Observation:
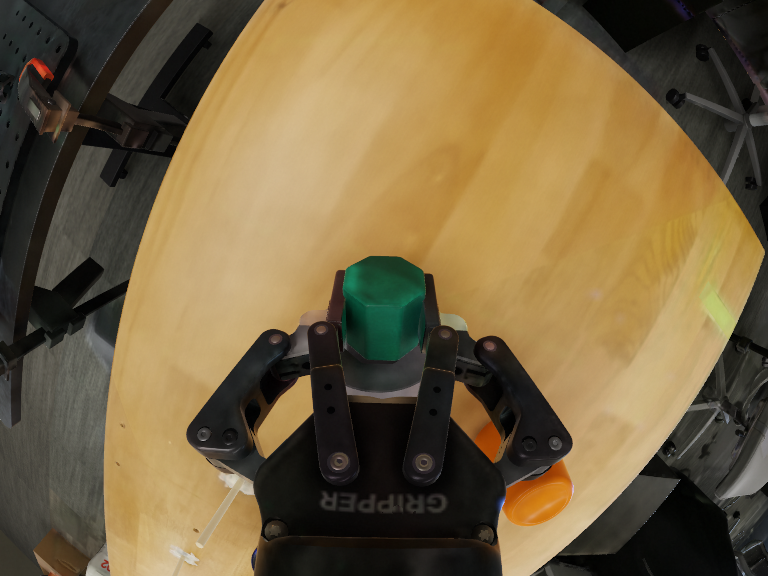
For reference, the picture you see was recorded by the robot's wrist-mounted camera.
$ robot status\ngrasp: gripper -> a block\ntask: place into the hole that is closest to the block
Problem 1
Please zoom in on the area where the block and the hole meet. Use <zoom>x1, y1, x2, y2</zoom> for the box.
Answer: <zoom>310, 260, 450, 400</zoom>
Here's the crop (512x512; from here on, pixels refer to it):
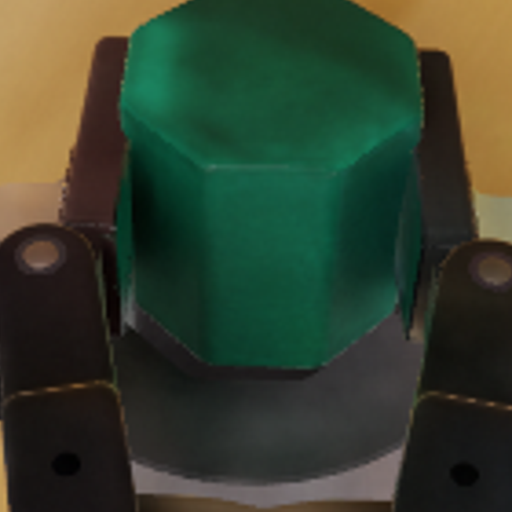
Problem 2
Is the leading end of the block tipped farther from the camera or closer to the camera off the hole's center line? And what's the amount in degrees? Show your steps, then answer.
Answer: Leading end at [265, 269]
30 mm back along its center line: [271, 112]
If it were straight, that would be at [269, 109]
The difference has a component of 2.3 px closer to the camera
At about 4.87 px/mm, that's 2.3 / 4.87 = 0.5 mm
Its tail end leans asin(0.5 / 30) = 1° that way, so its leading end points farther from the camera
Answer: Farther, 1 degree
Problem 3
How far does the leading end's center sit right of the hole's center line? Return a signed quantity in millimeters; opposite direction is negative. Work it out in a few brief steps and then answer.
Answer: Leading end at [265, 269], hole at [251, 278]
Gap along the axis ≈ 4.1 mm
Pushed straight in, it lands at [265, 287]
Its miss has a component of 14.0 px right
Scale that way ≈ 6.73 px/mm
Offset = 14.0 / 6.73 = 2.1 mm
Answer: 2.1
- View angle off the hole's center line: 43 degrees
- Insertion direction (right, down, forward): [-0.02, 0.78, 0.63]
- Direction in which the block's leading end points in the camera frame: [-0.03, 0.77, 0.64]
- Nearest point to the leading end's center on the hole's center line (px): [251, 259]
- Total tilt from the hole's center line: 1 degree
